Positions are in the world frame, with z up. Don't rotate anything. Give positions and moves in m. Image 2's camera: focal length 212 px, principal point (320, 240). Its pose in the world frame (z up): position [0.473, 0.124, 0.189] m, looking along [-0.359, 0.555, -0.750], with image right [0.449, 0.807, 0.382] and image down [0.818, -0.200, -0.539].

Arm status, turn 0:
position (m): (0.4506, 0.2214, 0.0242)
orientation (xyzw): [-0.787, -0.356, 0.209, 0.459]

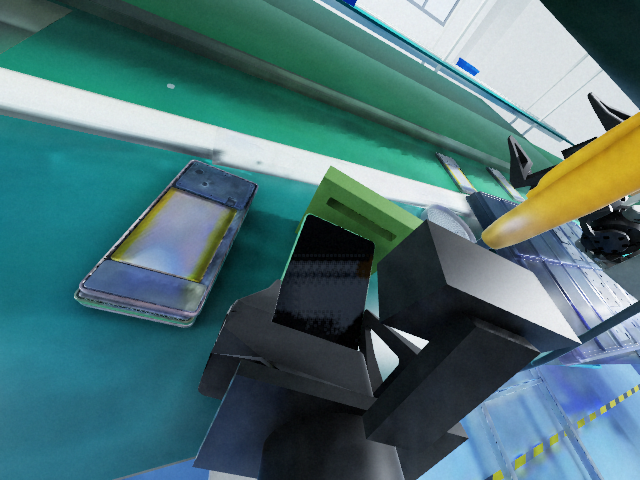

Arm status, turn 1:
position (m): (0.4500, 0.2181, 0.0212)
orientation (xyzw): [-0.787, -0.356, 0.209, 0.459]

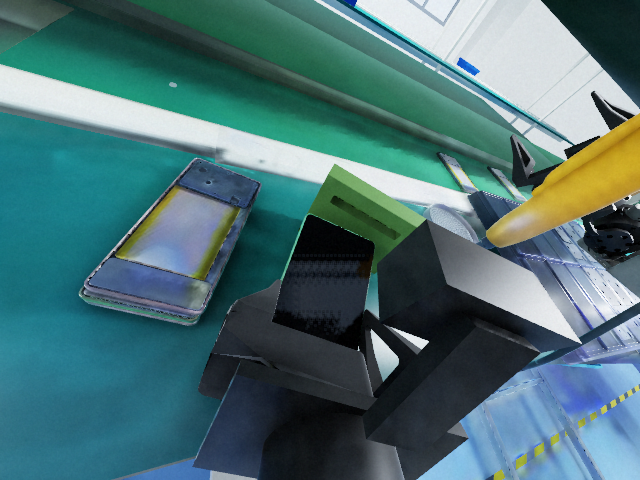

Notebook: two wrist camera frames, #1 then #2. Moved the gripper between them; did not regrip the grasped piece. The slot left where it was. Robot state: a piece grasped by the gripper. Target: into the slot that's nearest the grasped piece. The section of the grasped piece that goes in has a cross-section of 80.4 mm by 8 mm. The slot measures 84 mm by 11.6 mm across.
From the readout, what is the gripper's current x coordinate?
0.4500 m
